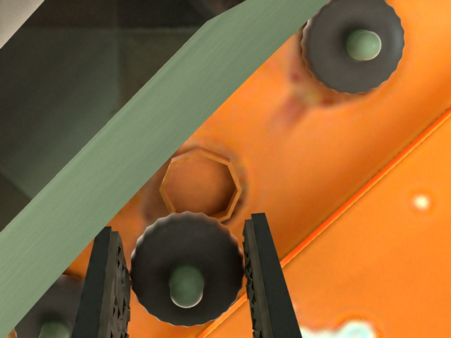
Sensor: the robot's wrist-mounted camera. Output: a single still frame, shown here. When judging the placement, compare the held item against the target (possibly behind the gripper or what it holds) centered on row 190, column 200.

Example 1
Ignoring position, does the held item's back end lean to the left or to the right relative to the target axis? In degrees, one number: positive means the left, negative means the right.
0
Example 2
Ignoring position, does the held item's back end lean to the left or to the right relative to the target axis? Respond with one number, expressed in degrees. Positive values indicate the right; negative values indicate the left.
0
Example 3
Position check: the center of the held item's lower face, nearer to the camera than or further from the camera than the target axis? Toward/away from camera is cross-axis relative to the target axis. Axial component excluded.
Further
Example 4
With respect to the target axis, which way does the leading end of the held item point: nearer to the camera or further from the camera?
Further
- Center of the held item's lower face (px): (187, 264)
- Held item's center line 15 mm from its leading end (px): (186, 282)
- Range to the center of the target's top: 20.2 cm
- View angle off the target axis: 17°
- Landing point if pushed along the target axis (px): (189, 227)
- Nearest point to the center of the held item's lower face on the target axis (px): (200, 221)
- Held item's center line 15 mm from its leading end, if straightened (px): (186, 285)
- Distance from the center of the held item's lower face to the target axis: 15.1 mm
